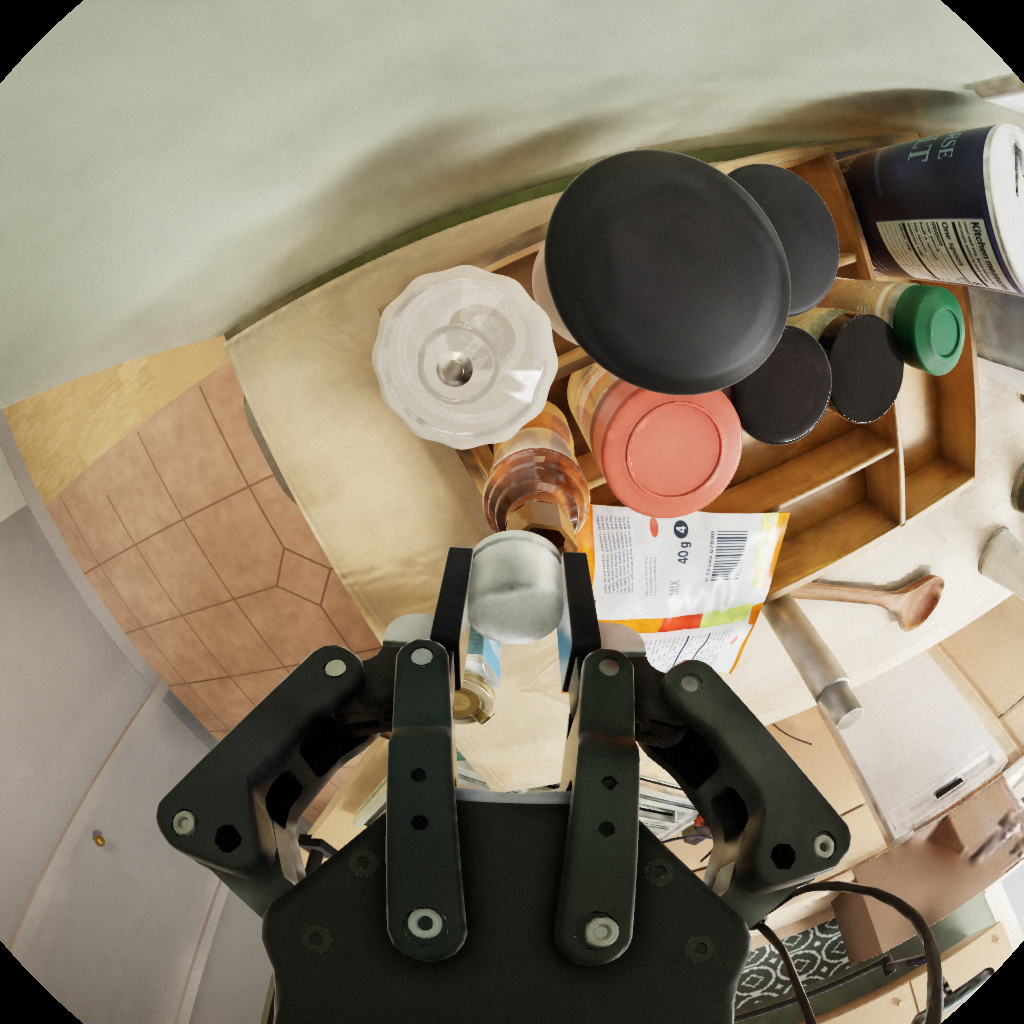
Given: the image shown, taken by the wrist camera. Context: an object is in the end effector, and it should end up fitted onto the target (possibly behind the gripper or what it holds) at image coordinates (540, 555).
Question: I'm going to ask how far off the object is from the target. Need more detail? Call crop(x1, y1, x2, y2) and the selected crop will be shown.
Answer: crop(420, 450, 620, 650)
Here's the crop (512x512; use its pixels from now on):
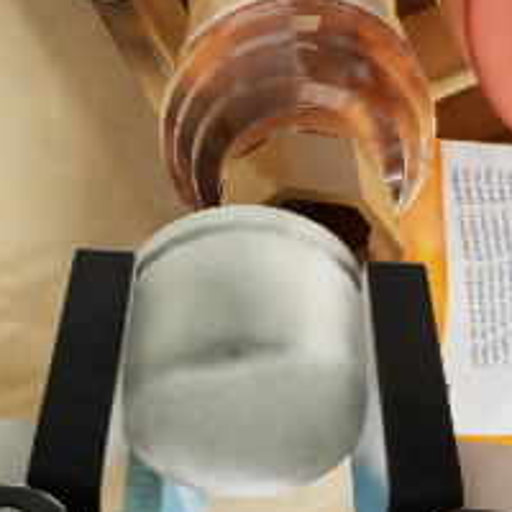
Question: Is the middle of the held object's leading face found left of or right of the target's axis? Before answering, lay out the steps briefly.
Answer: Leading end at (244, 302), target at (308, 271)
Gap along the axis ≈ 6.0 mm
Pushed straight on, it lands at (244, 276)
Its miss has a component of 63.5 px left
Scale that way ≈ 8.02 px/mm
Offset = 63.5 / 8.02 = 7.9 mm
=> left
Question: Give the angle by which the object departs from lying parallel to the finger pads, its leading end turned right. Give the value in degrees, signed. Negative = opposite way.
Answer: 0
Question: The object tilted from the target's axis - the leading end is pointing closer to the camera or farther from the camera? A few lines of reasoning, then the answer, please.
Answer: If it were straight, the object would be seen about 33° from end-on
It's seen about 41° from end-on
Its rear end leans 41 - 33 = 8° farther from the camera, so its leading end points closer to the camera
=> closer
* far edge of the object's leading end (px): (249, 389)
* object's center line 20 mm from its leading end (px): (243, 423)
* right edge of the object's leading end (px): (366, 298)
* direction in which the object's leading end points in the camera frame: [0.01, -0.56, 0.83]
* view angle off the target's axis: 32°
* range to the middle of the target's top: 14.7 cm
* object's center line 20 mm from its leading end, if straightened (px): (242, 405)
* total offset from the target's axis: 7.9 mm
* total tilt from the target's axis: 7°
